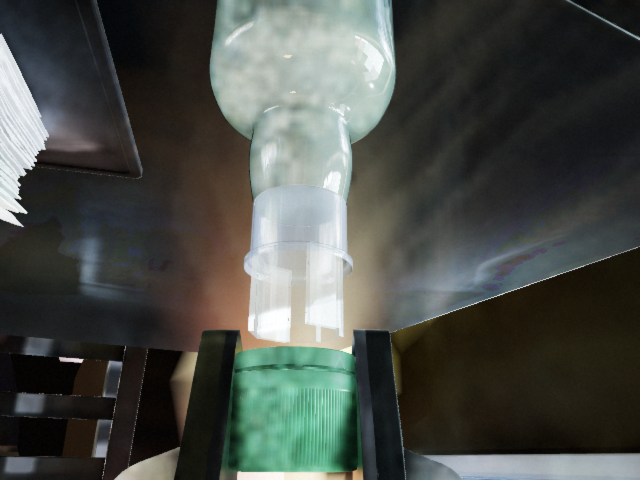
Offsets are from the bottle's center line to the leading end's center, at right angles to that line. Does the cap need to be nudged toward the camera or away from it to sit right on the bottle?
Away from it

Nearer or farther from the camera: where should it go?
farther
